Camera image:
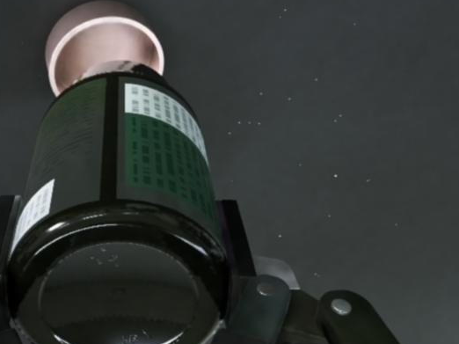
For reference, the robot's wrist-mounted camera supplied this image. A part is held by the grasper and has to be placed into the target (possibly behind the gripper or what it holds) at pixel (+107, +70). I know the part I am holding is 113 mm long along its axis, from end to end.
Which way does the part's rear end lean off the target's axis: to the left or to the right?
Left
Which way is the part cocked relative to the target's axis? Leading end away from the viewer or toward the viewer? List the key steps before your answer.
Leading end at (121, 111)
50 mm back along its center line: (120, 177)
If it were straight, that would be at (149, 188)
The difference has a component of 17.7 px toward the viewer
At about 2.0 px/mm, that's 17.7 / 2.0 = 8.8 mm
Its rear end leans asin(8.8 / 50) = 10° that way, so its leading end points away from the viewer
Answer: Away
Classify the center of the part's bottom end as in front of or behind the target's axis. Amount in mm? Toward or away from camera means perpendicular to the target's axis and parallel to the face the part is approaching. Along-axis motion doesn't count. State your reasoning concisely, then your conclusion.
Leading end at (121, 111), target at (107, 70)
Gap along the axis ≈ 27.9 mm
Pushed straight in, it lands at (108, 77)
Its miss has a component of 6.6 px away from the viewer
Scale that way ≈ 1.84 px/mm
Offset = 6.6 / 1.84 = 3.6 mm
Answer: Behind, 3.6 mm
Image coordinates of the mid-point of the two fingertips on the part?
(120, 215)
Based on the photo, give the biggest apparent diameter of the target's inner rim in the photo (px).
107 px
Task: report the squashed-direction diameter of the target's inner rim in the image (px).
90 px
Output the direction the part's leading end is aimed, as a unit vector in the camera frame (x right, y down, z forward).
[-0.03, -0.52, 0.85]
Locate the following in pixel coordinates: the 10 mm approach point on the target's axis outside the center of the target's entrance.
(112, 81)
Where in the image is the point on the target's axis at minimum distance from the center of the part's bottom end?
(120, 104)
